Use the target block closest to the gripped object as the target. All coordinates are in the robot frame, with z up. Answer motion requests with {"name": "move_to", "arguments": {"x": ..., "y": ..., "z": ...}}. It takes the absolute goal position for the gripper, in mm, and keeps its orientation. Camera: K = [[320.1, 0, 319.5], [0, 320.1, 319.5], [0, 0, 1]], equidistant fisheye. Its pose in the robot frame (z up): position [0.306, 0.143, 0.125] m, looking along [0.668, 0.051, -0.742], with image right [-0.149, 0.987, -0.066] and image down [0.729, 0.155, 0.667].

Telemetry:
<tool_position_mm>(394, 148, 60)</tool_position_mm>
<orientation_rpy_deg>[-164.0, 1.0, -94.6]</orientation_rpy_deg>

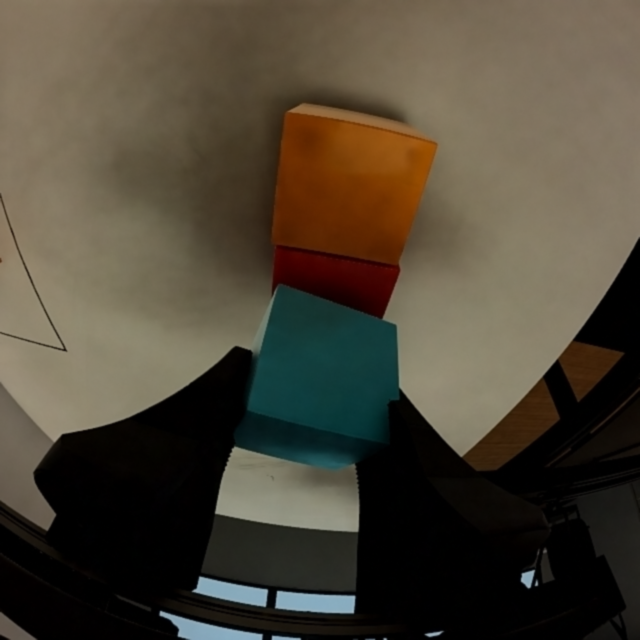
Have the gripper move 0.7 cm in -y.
{"name": "move_to", "arguments": {"x": 394, "y": 141, "z": 60}}
